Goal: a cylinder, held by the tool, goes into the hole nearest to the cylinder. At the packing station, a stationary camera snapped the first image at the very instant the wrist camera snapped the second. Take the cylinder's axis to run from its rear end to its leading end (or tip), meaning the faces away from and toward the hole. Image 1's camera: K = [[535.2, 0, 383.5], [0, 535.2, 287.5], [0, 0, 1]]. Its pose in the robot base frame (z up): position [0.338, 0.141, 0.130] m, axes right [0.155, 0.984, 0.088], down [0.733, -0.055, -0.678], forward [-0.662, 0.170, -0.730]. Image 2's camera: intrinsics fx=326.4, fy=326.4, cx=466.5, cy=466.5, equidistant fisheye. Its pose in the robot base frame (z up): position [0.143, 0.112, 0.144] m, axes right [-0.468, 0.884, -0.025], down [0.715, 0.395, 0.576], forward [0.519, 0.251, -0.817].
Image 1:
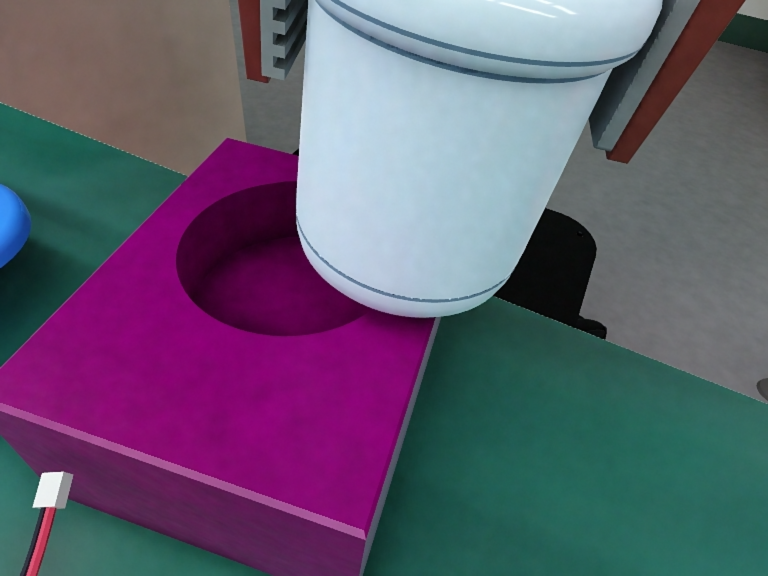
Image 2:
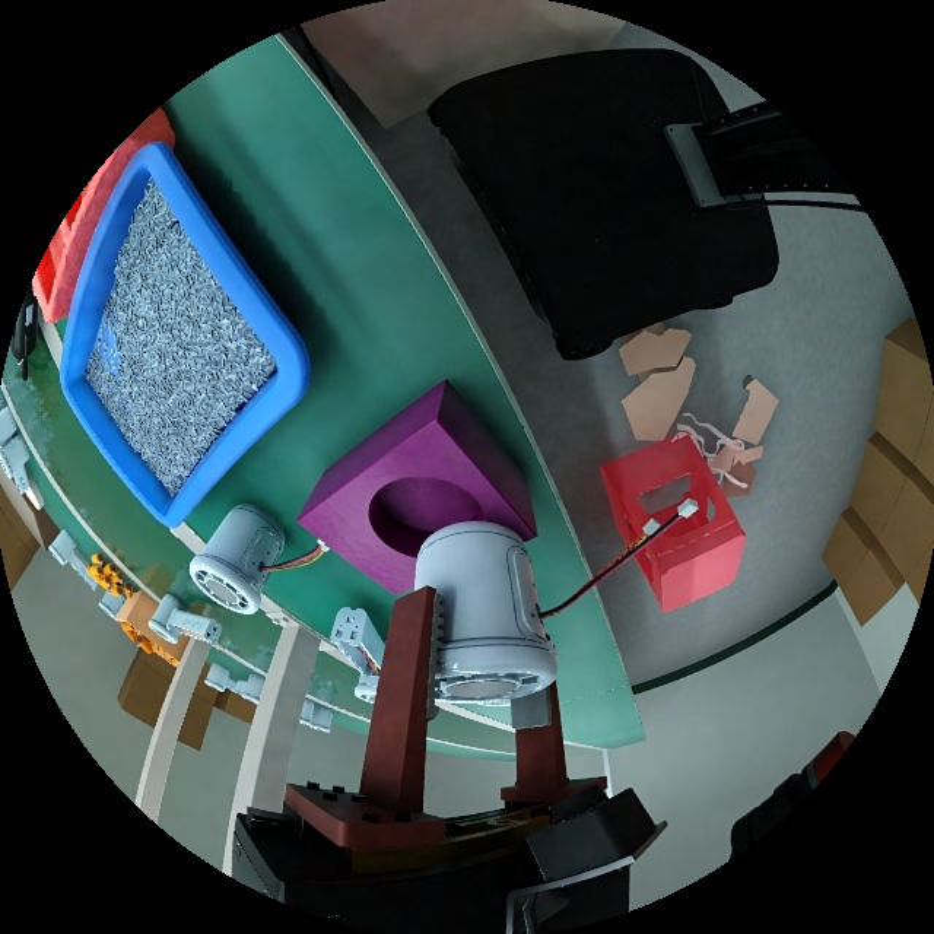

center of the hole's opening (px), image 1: (292, 247)
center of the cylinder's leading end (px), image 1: (404, 242)
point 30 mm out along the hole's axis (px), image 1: (287, 135)
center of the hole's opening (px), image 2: (425, 523)
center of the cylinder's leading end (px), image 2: (472, 554)
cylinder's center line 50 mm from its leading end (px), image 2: (479, 656)
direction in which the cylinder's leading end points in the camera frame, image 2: [-0.04, -0.61, 0.79]
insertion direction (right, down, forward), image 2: [0.03, -0.58, 0.82]
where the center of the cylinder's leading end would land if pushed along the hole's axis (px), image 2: (472, 547)
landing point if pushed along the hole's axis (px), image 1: (402, 255)
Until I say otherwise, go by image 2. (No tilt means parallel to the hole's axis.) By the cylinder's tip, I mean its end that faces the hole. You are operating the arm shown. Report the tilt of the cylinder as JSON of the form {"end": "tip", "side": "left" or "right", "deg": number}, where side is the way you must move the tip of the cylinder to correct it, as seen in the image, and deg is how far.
{"end": "tip", "side": "right", "deg": 4.1}
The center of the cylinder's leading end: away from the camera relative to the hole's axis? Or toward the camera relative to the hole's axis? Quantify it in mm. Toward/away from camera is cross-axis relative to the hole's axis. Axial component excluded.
away, 13.7 mm
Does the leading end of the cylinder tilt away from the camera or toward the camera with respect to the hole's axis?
toward
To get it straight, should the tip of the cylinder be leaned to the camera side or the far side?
Lean it 2.0° to the far side.
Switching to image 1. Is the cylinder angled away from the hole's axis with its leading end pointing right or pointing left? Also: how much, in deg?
left, 4.5°
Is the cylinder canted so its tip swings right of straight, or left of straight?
Left
